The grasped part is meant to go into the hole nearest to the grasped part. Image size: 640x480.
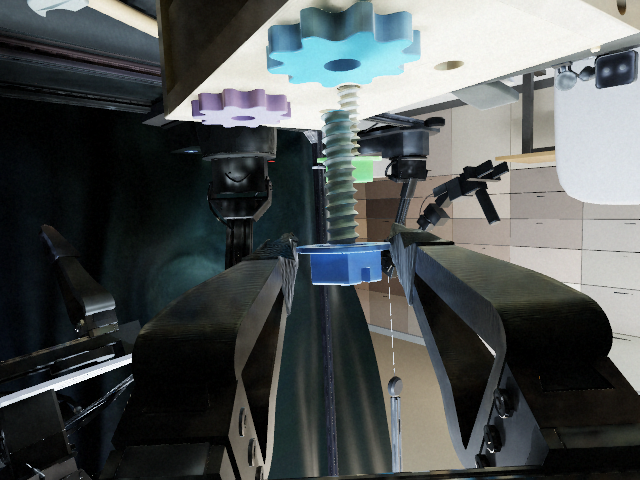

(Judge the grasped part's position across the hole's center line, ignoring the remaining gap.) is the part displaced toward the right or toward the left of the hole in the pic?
toward the left
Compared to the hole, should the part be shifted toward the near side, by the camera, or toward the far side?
Toward the far side, 2.0 mm.
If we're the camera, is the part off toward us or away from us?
toward us
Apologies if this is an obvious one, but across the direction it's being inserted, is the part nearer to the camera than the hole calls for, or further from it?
nearer
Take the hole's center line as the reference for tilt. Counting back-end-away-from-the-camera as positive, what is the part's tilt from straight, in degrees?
-4 degrees
